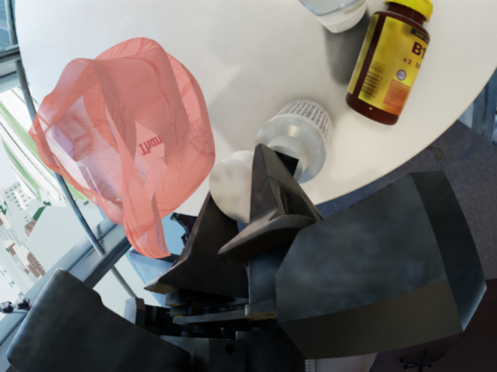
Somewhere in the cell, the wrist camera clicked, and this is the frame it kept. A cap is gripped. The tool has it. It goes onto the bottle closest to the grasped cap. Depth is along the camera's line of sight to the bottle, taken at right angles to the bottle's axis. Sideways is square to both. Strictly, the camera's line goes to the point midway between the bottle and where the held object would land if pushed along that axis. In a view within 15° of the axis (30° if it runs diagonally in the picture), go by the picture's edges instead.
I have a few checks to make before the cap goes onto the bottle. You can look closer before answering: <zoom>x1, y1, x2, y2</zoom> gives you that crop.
<zoom>220, 90, 360, 230</zoom>
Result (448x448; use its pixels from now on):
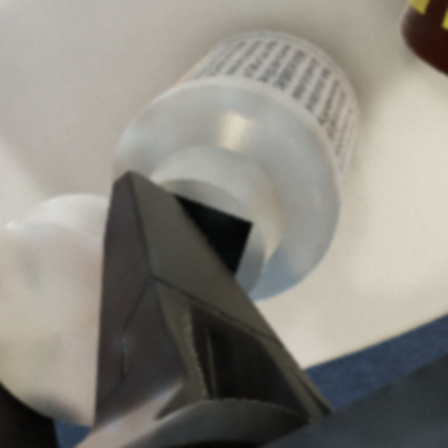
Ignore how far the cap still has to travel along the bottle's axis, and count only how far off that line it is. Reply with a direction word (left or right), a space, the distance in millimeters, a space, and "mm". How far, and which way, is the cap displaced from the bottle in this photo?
left 10.3 mm
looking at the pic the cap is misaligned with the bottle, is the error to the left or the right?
to the left
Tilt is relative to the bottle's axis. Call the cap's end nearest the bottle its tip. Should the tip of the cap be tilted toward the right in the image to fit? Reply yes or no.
no
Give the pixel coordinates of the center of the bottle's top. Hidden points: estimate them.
(192, 247)
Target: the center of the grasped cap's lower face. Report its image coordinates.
(95, 295)
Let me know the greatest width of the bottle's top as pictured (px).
149
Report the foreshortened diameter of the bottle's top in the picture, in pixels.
126
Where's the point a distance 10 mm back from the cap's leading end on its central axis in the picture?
(70, 319)
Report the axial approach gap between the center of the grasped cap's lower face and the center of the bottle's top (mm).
27.4
